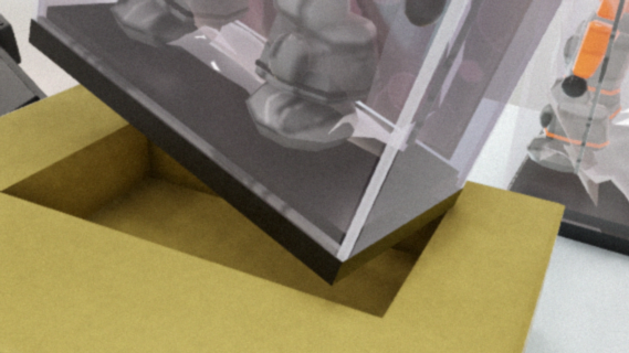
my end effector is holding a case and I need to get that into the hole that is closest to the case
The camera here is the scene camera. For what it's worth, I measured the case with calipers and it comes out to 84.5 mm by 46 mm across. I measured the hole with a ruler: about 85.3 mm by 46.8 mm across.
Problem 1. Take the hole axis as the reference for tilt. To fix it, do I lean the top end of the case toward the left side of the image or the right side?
Left side
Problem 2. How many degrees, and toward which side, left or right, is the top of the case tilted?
15.3 degrees, right
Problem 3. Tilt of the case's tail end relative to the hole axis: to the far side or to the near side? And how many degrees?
5.7° to the near side
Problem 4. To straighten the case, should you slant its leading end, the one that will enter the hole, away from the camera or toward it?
toward
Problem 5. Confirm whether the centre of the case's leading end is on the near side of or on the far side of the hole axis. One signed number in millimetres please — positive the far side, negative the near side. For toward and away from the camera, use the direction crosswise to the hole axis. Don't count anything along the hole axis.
5.4
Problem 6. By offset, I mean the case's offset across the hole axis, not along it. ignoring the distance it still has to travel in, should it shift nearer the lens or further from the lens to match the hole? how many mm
nearer the lens, 5.4 mm
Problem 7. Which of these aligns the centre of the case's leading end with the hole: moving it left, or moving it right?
Left
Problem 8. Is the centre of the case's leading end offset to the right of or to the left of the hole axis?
Right
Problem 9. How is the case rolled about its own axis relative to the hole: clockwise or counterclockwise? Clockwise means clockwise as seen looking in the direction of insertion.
Clockwise
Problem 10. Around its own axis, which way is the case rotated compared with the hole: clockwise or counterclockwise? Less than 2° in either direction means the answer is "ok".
Clockwise
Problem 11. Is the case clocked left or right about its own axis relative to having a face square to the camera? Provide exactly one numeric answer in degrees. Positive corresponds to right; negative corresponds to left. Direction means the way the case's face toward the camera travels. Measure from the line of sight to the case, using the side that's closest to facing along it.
-35.7
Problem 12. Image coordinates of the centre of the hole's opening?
[237, 194]
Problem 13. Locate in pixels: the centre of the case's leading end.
[246, 126]
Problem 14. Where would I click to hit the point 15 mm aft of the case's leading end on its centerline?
[265, 64]
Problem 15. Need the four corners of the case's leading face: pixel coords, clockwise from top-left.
[28, 42], [192, 25], [453, 206], [331, 286]
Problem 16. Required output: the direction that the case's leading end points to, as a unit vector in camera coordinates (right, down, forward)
[-0.34, 0.78, 0.52]
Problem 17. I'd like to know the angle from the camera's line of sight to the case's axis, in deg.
61.3
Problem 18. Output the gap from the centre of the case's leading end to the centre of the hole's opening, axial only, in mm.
13.7
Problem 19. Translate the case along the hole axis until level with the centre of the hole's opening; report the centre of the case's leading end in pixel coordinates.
[247, 182]
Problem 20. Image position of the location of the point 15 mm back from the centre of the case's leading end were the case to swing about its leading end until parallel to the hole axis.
[245, 58]
